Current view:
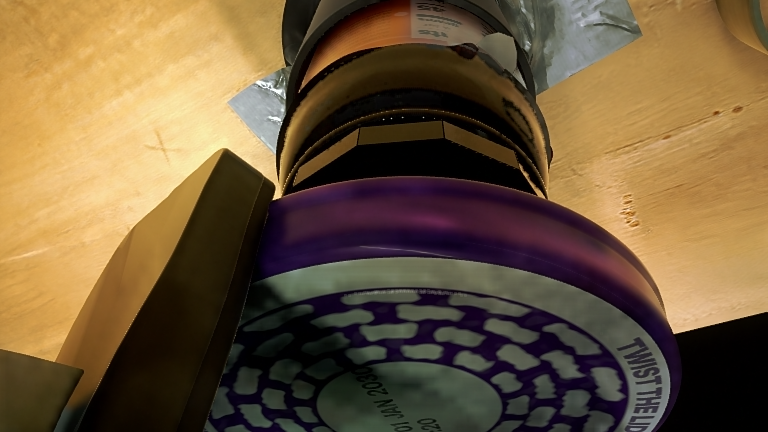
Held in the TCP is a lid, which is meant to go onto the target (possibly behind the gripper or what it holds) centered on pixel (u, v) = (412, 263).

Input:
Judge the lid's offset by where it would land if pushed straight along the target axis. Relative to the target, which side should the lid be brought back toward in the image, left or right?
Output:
Right
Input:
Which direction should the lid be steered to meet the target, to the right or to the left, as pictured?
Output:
It should be steered to the right.
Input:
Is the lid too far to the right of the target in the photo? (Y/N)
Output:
N
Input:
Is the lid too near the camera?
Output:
Yes
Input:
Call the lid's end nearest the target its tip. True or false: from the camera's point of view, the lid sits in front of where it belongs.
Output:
True
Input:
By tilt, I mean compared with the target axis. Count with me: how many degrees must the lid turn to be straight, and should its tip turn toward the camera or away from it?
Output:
5.6 degrees, away from the camera.
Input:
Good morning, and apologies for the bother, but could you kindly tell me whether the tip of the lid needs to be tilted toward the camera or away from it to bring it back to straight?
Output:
Away
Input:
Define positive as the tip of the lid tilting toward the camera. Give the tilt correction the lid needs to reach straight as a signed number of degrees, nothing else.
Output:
-5.6
